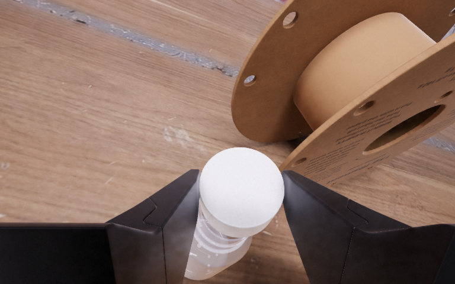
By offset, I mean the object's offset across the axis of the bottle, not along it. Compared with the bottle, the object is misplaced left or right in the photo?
Right

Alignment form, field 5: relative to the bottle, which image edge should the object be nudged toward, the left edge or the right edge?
Left edge

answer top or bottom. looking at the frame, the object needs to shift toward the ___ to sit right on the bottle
bottom

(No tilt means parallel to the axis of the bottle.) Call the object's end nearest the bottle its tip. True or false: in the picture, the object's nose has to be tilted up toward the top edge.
False

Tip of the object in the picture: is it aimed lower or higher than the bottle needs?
higher

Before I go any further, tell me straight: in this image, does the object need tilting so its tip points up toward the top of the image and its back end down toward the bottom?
No

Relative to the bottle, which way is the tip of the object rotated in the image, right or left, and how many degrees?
Right, 14 degrees

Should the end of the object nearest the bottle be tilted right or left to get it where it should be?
left
